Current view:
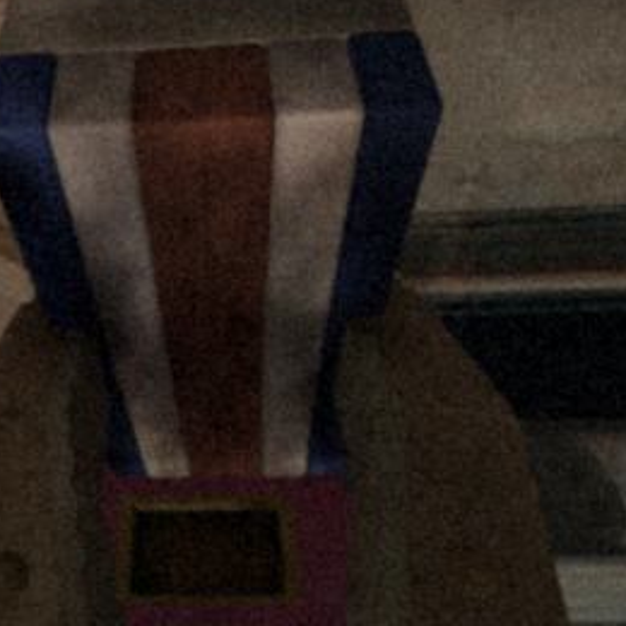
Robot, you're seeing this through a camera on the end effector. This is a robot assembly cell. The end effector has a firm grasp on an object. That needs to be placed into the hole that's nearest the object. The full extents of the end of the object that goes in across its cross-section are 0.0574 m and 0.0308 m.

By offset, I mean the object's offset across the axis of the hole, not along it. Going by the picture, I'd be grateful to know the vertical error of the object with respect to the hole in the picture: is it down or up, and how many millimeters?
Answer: Down, 2 mm
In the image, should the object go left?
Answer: Yes
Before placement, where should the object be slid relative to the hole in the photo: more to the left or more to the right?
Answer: It should be slid more to the left.
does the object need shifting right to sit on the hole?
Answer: no
